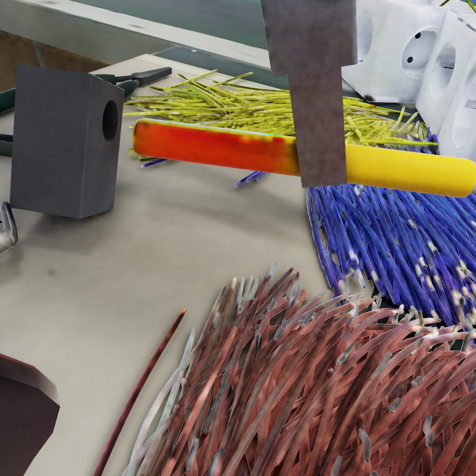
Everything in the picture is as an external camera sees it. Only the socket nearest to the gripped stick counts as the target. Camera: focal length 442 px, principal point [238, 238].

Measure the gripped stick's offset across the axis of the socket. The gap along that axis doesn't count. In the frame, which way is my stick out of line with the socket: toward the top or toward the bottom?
bottom
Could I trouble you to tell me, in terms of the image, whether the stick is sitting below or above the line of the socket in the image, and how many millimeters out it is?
Below, 4.8 mm
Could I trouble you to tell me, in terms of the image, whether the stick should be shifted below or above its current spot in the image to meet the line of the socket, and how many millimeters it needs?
Above, 4.8 mm
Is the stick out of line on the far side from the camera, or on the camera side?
On the far side from the camera, 3.5 mm.
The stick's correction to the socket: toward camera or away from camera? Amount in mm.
Toward camera, 3.5 mm.
